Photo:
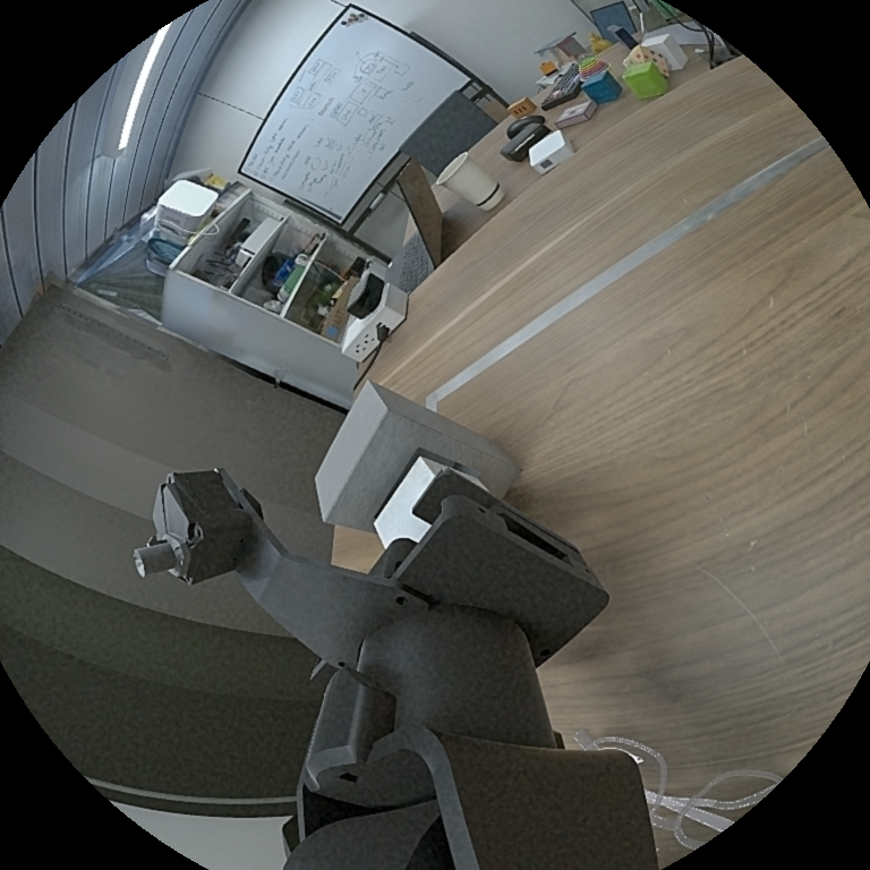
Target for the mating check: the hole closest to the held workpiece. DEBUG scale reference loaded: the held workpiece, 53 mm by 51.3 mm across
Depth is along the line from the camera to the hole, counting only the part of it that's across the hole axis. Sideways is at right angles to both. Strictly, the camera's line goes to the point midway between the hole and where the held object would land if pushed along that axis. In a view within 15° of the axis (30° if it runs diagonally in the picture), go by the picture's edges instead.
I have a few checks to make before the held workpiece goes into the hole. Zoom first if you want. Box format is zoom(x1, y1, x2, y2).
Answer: zoom(320, 390, 530, 600)
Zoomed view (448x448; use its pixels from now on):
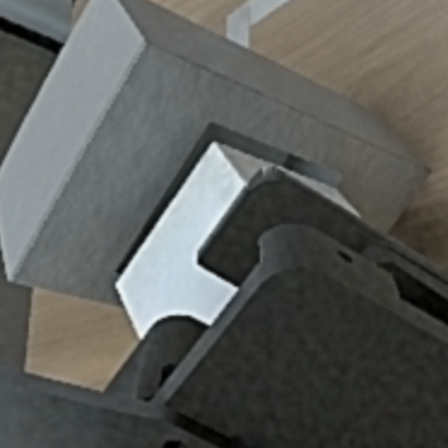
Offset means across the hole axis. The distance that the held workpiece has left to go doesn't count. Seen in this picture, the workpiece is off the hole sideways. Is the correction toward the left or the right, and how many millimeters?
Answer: Toward the right, 3 mm
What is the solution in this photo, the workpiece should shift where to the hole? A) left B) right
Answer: B
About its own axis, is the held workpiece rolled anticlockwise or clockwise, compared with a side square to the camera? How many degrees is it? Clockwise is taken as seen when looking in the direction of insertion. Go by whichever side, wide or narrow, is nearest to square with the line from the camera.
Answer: anticlockwise, 29.6°
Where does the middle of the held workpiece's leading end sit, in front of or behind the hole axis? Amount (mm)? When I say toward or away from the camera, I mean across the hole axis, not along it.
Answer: in front, 5 mm
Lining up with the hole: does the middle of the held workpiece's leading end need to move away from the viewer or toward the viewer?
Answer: away
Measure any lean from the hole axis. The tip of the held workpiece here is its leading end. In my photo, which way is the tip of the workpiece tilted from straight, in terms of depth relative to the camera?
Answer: Toward the camera
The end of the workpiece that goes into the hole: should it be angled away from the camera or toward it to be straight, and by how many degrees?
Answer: Away from the camera, 3.5°
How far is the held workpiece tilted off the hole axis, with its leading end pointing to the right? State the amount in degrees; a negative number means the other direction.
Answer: -1.5
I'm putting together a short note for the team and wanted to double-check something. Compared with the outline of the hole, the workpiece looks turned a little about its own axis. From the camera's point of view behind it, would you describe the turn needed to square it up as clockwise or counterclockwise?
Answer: Counterclockwise
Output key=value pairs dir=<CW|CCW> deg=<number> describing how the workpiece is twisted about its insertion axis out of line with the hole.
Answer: dir=CW deg=1.7
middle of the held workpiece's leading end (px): [228, 234]
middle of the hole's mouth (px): [232, 223]
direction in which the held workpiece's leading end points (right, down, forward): [-0.43, -0.49, 0.76]
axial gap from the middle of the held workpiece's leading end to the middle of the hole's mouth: 8 mm
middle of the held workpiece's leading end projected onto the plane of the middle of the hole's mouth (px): [219, 219]
